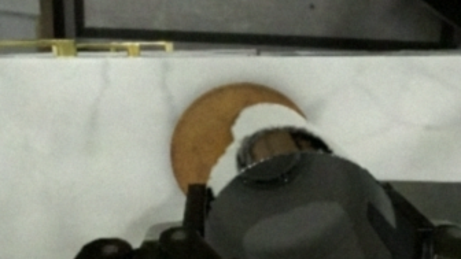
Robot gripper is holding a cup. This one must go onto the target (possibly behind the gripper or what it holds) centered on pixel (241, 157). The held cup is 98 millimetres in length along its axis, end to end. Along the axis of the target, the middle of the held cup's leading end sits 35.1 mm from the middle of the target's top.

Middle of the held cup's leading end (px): (263, 146)
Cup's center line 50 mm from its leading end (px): (277, 183)
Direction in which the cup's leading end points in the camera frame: [0.00, -0.29, 0.96]
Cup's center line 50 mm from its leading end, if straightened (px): (264, 173)
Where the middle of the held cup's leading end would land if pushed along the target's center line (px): (263, 134)
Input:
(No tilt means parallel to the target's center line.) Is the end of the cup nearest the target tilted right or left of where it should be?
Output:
left
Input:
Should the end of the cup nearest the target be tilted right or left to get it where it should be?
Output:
right
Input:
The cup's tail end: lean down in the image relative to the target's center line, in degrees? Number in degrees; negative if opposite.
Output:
+5.6
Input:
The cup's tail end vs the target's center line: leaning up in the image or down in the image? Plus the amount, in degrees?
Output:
Down, 5.6 deg
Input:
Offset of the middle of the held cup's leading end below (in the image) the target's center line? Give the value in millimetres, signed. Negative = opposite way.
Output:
-16.3
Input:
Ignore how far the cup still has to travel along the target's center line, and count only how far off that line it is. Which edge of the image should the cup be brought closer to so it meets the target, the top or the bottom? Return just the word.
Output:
bottom
